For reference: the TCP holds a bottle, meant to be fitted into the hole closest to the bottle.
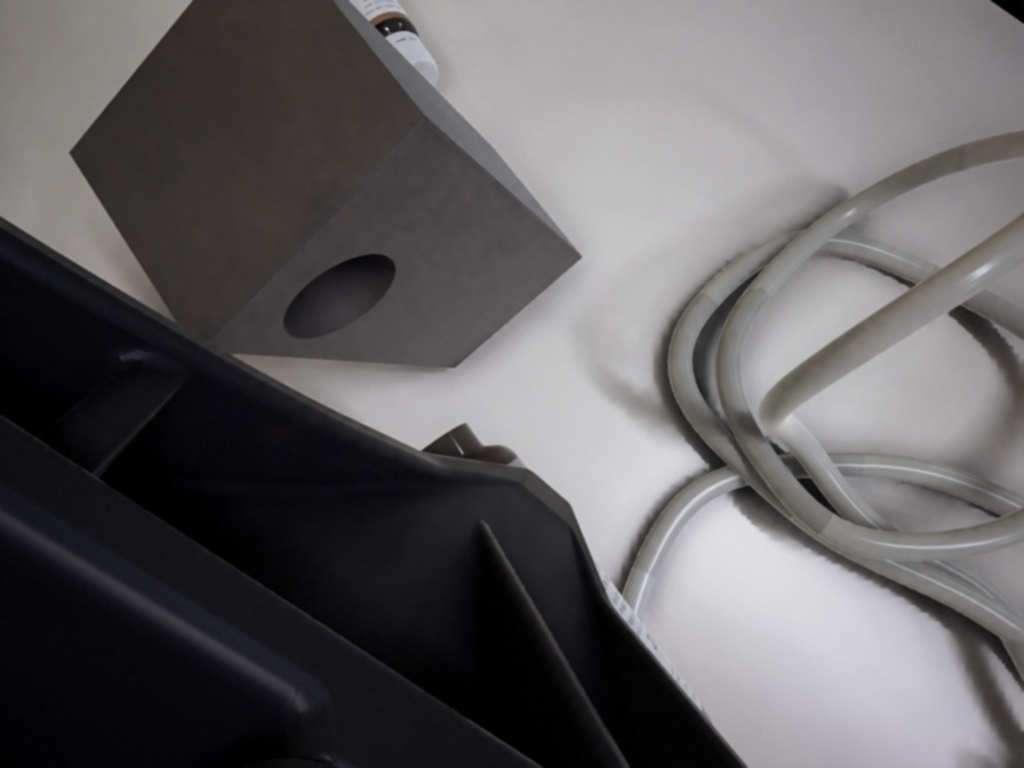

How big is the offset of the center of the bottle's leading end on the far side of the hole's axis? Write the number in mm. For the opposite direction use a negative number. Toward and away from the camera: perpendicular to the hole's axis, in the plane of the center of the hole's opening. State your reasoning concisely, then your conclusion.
Leading end at (431, 448), hole at (341, 298)
Gap along the axis ≈ 35.6 mm
Pushed straight in, it lands at (328, 302)
Its miss has a component of 3.8 px towards the camera
Scale that way ≈ 2.31 px/mm
Offset = 3.8 / 2.31 = 1.6 mm
=> -1.6
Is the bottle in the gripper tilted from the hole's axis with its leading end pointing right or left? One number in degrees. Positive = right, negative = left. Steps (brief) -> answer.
Leading end at (431, 448)
10 mm back along its center line: (463, 492)
If it were straight, that would be at (462, 493)
The difference has a component of 0.6 px right
At about 5.57 px/mm, that's 0.6 / 5.57 = 0.1 mm
Its tail end leans asin(0.1 / 10) = 1° that way, so its leading end points left
=> -1
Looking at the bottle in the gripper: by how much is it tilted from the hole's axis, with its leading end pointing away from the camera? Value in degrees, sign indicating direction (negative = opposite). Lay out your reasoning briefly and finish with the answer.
If it were straight, the bottle would be seen about 79° from end-on
It's seen about 84° from end-on
Its tail end leans 84 - 79 = 5° away from the camera, so its leading end points towards the camera
=> -5
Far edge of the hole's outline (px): (356, 319)
